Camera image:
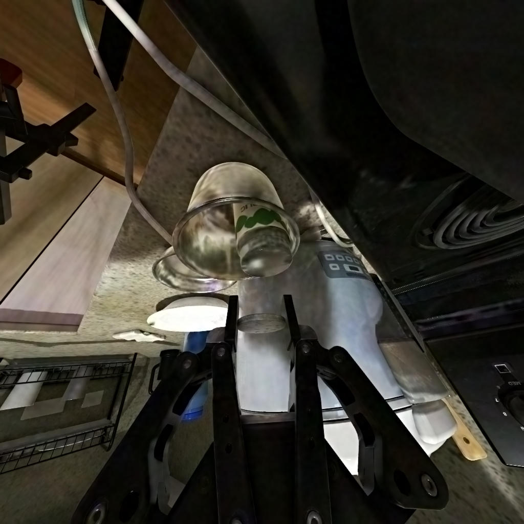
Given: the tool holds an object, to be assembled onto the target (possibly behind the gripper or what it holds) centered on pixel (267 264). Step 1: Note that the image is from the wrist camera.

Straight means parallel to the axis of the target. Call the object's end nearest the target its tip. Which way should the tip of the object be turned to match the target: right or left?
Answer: Left

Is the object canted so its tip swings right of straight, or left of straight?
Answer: Right

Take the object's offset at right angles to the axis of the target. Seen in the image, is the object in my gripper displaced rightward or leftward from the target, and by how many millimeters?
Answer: Leftward, 11.3 mm

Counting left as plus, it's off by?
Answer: 11.3 mm

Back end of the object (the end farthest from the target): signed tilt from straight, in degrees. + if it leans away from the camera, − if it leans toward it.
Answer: -3°

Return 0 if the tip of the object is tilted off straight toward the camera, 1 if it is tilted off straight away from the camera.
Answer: 1

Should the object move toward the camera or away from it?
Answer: toward
